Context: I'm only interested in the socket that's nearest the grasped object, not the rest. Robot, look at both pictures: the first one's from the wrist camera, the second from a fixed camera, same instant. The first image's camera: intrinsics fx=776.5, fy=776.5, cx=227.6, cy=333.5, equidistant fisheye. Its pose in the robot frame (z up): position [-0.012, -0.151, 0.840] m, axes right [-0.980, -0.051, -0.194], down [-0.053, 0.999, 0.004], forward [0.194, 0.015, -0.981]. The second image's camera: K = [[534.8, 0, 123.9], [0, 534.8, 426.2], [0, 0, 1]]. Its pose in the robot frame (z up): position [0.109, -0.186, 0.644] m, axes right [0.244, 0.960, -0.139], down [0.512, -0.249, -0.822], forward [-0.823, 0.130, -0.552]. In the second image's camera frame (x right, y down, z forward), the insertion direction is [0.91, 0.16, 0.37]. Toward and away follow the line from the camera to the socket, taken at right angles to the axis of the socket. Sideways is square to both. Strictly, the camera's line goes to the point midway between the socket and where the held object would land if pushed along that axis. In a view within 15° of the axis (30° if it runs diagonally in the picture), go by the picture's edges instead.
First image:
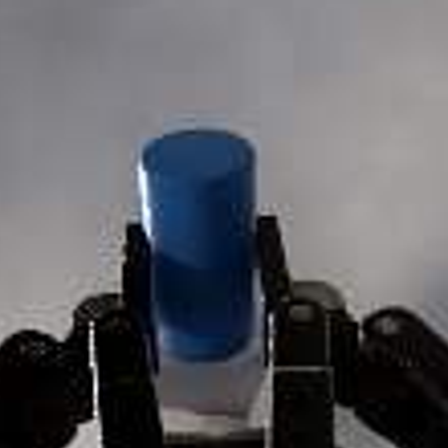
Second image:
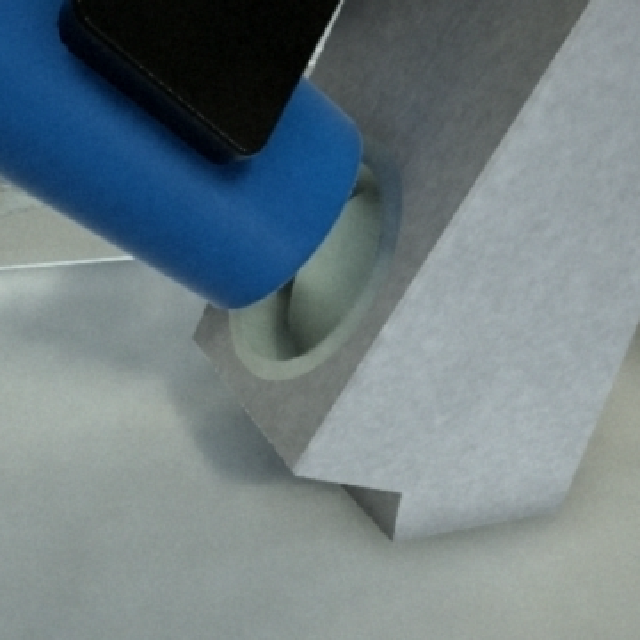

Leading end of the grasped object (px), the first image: x=206, y=331
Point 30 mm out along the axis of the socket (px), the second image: x=110, y=196
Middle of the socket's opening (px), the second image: x=298, y=263
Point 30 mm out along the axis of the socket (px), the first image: x=201, y=247
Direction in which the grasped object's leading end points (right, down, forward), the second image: [0.84, 0.37, 0.40]
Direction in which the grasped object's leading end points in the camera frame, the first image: [0.02, 0.76, 0.65]
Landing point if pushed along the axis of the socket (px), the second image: x=308, y=232
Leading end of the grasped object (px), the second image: x=277, y=220
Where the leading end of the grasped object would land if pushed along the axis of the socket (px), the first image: x=207, y=348
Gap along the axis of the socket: 6 mm
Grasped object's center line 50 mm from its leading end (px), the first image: x=198, y=179
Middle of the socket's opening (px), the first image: x=207, y=341
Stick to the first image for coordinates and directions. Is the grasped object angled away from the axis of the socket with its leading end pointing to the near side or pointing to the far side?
Far side
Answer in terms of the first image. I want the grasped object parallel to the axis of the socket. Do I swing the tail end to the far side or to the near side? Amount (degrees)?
Far side, 13°
